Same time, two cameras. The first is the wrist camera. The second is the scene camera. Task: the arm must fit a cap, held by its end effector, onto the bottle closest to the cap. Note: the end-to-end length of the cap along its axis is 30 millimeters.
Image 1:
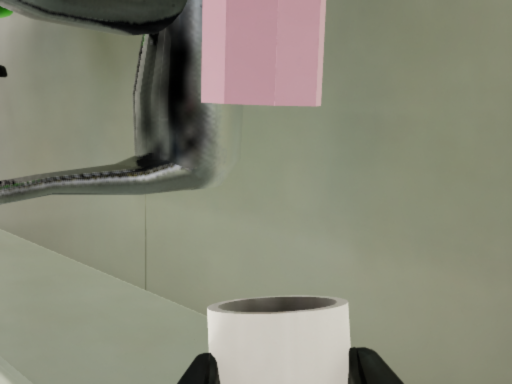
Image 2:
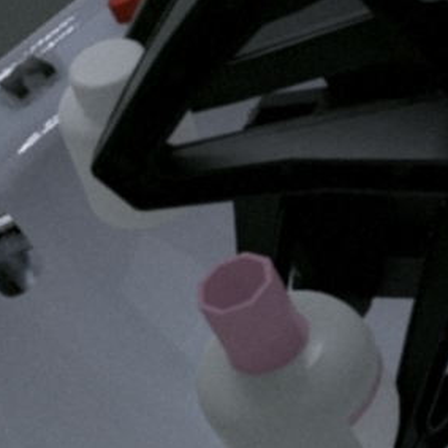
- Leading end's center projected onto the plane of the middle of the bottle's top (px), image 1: (284, 104)
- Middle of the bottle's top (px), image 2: (233, 282)
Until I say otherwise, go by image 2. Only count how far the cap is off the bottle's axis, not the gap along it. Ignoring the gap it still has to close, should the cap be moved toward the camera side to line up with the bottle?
No
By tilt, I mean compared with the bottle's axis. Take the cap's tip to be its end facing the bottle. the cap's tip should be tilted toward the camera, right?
yes
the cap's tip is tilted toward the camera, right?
no
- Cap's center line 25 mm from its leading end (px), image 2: (112, 82)
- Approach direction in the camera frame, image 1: [0.03, -0.99, -0.16]
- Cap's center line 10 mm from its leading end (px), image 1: (280, 364)
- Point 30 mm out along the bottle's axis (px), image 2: (175, 180)
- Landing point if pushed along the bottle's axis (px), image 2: (215, 297)
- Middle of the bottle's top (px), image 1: (262, 104)
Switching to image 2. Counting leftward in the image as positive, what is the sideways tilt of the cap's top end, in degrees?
-9°
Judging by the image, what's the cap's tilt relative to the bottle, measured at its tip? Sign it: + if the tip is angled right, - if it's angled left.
-9°
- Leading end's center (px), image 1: (277, 303)
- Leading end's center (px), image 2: (147, 184)
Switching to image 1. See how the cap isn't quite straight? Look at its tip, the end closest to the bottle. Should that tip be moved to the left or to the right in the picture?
Right
